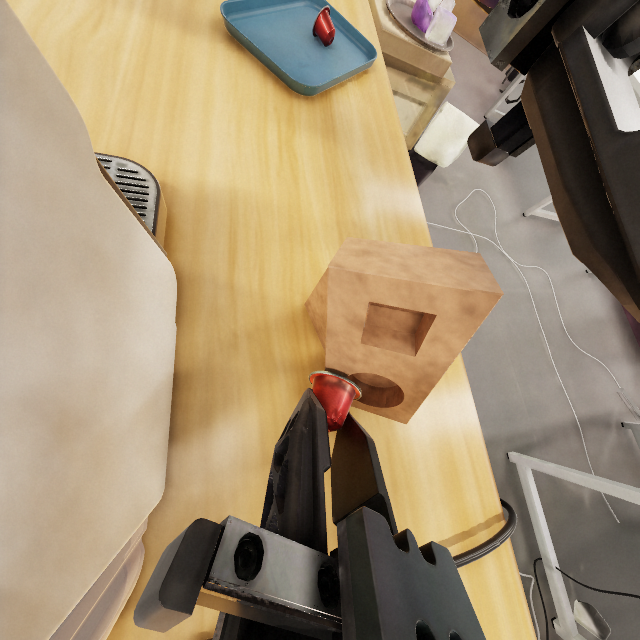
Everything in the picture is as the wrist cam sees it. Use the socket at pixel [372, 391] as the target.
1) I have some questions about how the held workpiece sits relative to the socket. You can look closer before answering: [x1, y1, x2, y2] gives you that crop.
[210, 270, 450, 510]
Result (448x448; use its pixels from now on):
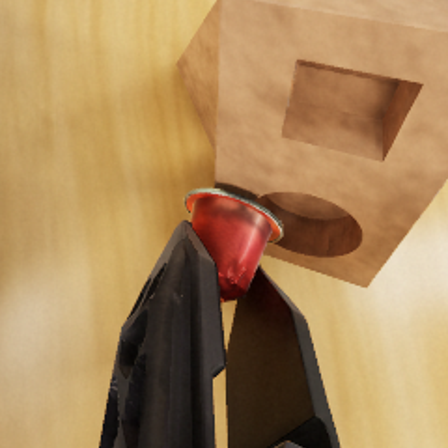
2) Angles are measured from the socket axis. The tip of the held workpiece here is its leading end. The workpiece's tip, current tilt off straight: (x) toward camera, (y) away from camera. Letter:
x
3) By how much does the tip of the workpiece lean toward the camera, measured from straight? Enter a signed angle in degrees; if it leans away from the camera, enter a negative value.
7°
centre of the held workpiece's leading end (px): (232, 215)
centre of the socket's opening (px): (302, 226)
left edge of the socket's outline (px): (248, 210)
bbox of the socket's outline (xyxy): [248, 191, 362, 257]
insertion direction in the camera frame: [0.33, -0.63, 0.70]
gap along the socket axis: 3.7 mm
